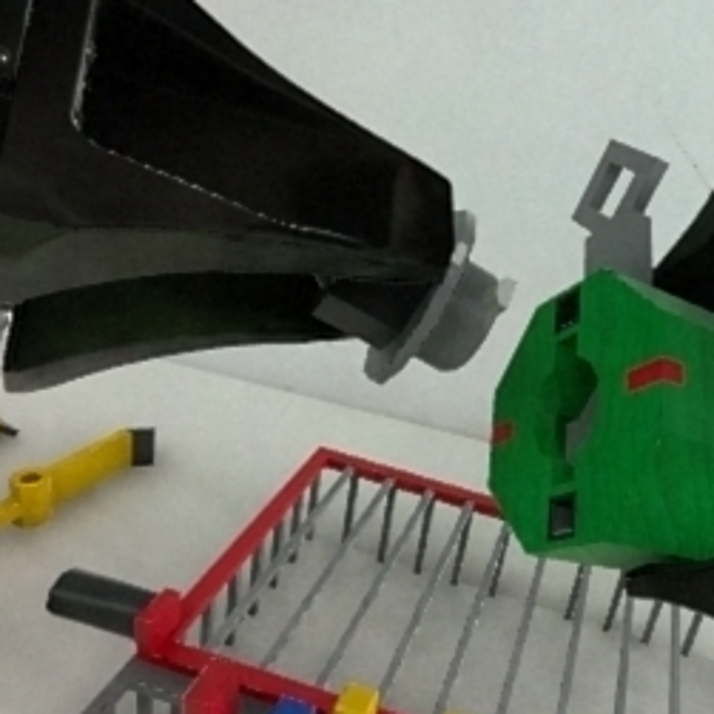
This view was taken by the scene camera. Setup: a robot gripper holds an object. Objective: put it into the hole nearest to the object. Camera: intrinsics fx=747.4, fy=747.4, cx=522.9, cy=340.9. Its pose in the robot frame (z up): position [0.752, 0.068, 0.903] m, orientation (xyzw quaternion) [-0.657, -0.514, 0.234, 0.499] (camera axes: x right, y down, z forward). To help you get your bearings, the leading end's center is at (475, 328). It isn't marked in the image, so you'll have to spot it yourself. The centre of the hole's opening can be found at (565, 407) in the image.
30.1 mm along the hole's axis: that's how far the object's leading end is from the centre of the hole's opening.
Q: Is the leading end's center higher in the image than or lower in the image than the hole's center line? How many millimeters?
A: higher, 11 mm
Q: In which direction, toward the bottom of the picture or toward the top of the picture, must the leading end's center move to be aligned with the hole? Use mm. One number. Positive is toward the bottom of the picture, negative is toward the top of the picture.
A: 11
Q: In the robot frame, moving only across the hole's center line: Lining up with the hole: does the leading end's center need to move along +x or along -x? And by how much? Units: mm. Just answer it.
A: +x, 2 mm
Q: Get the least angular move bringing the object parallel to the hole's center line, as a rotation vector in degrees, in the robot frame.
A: [8, 3, 12]
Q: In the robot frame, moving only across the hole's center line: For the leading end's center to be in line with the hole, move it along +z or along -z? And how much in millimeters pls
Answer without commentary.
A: -z, 11 mm
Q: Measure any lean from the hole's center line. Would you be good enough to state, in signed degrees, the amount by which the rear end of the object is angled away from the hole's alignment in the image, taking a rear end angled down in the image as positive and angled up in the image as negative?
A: -11°
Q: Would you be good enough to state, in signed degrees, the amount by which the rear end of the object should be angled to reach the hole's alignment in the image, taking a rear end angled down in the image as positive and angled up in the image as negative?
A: +11°
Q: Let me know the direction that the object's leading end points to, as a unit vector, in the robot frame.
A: [0.22, 0.89, -0.39]
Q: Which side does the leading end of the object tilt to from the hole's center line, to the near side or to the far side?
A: near side
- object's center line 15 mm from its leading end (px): (416, 294)
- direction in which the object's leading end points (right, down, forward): [0.81, 0.47, 0.35]
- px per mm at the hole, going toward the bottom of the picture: 4.2
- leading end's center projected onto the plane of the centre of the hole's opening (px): (583, 363)
